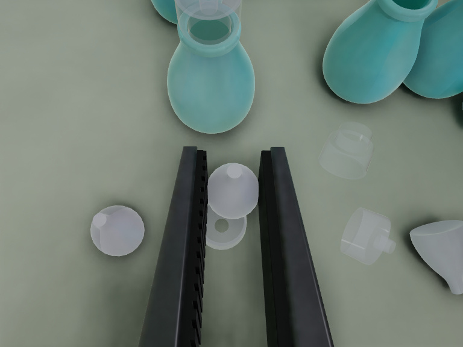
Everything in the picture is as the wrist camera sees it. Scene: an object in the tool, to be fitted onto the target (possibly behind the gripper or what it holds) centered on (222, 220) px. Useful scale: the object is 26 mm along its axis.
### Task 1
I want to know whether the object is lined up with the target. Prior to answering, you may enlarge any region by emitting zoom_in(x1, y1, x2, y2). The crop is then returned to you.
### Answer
zoom_in(140, 90, 320, 270)
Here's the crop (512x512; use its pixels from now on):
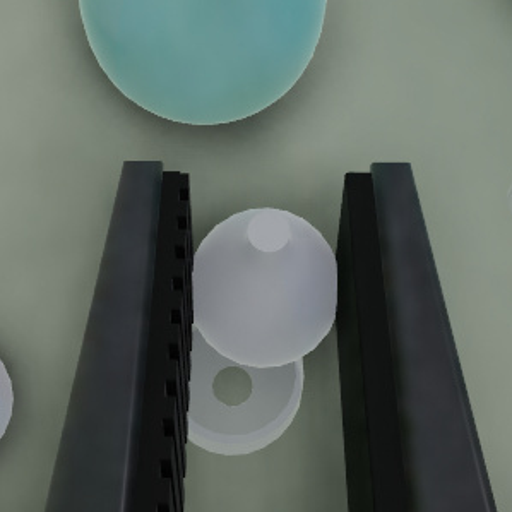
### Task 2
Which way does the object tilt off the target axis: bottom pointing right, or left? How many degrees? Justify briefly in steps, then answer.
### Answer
Bottom at (263, 295)
20 mm back along its center line: (268, 248)
If it were straight, that would be at (270, 248)
The difference has a component of 2.6 px left
At about 8.89 px/mm, that's 2.6 / 8.89 = 0.3 mm
Its back end leans asin(0.3 / 20) = 1° that way, so its bottom points right
Answer: 1° right
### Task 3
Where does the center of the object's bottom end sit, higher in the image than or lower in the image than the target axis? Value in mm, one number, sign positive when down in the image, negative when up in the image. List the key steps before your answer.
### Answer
Bottom at (263, 295), target at (233, 371)
Gap along the axis ≈ 6.9 mm
Pushed straight on, it lands at (261, 307)
Its miss has a component of 64.2 px up in the image
Scale that way ≈ 7.17 px/mm
Offset = 64.2 / 7.17 = 9.0 mm
Answer: -9.0
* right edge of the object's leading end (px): (338, 295)
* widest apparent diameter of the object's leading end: 150 px
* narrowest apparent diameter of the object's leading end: 144 px
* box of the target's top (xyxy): [162, 303, 303, 443]
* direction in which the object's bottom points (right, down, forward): [-0.02, 0.32, 0.95]
